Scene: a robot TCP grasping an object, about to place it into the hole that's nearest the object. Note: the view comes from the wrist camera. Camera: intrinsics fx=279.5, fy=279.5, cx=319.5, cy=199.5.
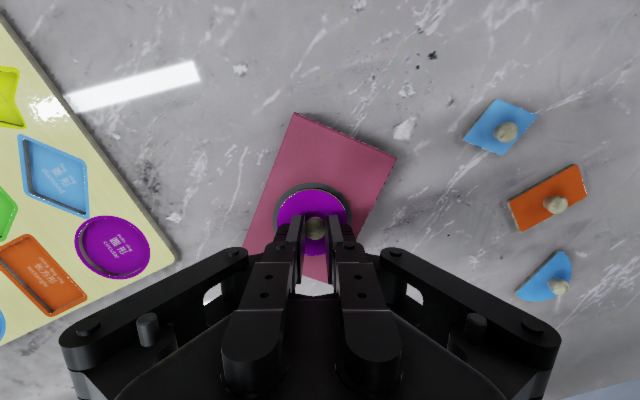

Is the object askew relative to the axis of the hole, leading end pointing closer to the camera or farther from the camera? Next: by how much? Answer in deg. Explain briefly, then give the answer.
If it were straight, the object would be seen about 22° from end-on
It's seen about 21° from end-on
Its rear end leans 22 - 21 = 1° closer to the camera, so its leading end points farther from the camera
=> 1° farther
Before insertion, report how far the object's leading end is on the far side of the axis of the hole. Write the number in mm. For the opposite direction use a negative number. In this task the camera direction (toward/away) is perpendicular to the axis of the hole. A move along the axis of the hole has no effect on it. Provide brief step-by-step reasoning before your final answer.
Leading end at (312, 221), hole at (312, 220)
Gap along the axis ≈ 5.1 mm
Pushed straight in, it lands at (312, 218)
Its miss has a component of 1.9 px closer to the camera
Scale that way ≈ 1.49 px/mm
Offset = 1.9 / 1.49 = 1.3 mm
=> -1.3
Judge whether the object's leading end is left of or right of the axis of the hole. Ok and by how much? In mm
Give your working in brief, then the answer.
Leading end at (312, 221), hole at (312, 220)
Gap along the axis ≈ 5.1 mm
Pushed straight in, it lands at (312, 218)
Its miss has a component of 0.3 px left
Scale that way ≈ 1.6 px/mm
Offset = 0.3 / 1.6 = 0.2 mm
=> 0.2 mm left
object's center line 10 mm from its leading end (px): (311, 228)
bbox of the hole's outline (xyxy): [277, 187, 346, 251]
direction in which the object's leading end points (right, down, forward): [-0.01, -0.29, 0.96]
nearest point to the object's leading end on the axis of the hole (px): (312, 223)
